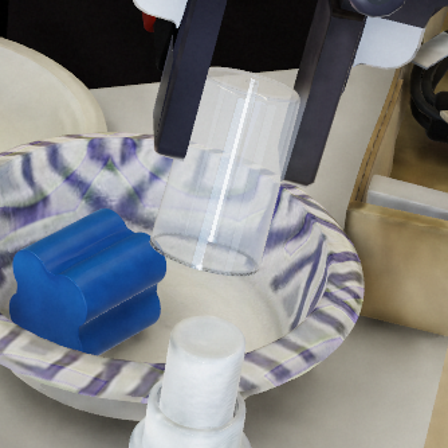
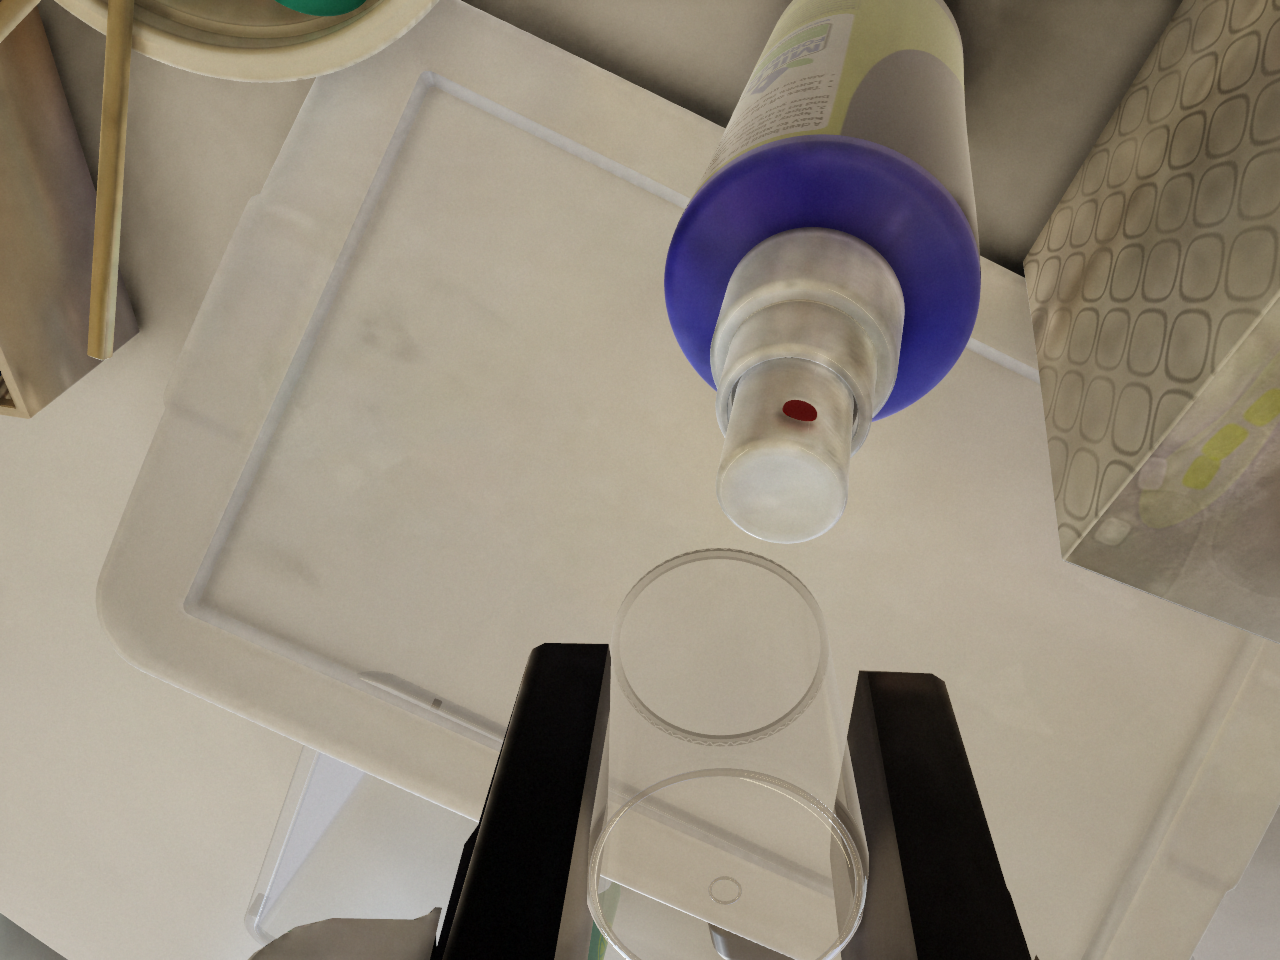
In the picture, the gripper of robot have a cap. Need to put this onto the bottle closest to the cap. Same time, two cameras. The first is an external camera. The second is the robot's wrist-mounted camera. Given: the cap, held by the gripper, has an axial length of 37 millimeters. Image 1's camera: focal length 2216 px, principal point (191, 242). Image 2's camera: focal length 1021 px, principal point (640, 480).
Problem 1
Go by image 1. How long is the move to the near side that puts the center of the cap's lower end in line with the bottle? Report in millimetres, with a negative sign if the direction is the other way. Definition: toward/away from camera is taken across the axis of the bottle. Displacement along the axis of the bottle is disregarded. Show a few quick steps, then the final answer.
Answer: Image 1: leading end at (204, 254), bottle at (208, 336)
Image 2: leading end at (719, 648), bottle at (779, 496)
Let g be the gap along the axis, d the offset away from image 1's camera, and s the offset to the right in image 1
s ≈ -3.1 mm
In image 1 it looks 16.3 mm out along the axis: 0.79 g + 0.61 d = 16.3
In image 2 it looks 17.1 mm out along the axis: 0.61 g - 0.79 d + 0.01 s = 17.1
Solving: g = 23.4 mm, d = -3.6 mm
Answer: -3.6
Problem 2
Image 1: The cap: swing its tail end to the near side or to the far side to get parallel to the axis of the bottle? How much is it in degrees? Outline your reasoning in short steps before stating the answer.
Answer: If it were straight, the cap would be seen about 55° from end-on
It's seen about 74° from end-on
Its tail end leans 74 - 55 = 19° to the far side, so its leading end points to the near side
Answer: near side, 19°
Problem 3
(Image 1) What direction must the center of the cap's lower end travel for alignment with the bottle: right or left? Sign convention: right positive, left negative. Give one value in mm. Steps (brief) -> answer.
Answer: Leading end at (204, 254), bottle at (208, 336)
Gap along the axis ≈ 23.3 mm
Pushed straight on, it lands at (192, 344)
Its miss has a component of 14.9 px left
Scale that way ≈ 4.76 px/mm
Offset = 14.9 / 4.76 = 3.1 mm
Answer: 3.1
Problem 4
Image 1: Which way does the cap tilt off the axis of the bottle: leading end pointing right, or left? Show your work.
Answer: Leading end at (204, 254)
30 mm back along its center line: (242, 115)
If it were straight, that would be at (220, 130)
The difference has a component of 19.0 px right
At about 5.06 px/mm, that's 19.0 / 5.06 = 3.8 mm
Its tail end leans asin(3.8 / 30) = 7° that way, so its leading end points left
Answer: left
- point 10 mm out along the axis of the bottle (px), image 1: (213, 298)
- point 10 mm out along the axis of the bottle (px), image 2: (769, 549)
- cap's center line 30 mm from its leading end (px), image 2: (723, 829)
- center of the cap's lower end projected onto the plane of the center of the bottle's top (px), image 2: (749, 514)
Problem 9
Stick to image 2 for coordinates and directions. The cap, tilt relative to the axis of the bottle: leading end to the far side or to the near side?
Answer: far side
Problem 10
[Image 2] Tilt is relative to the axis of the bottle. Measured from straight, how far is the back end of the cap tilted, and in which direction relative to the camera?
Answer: 19°, toward the camera
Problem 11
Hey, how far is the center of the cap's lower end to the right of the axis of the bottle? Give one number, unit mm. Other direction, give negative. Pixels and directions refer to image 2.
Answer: -3.1
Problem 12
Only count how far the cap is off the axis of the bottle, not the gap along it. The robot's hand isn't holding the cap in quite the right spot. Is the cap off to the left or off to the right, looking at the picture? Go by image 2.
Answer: It's off to the left.
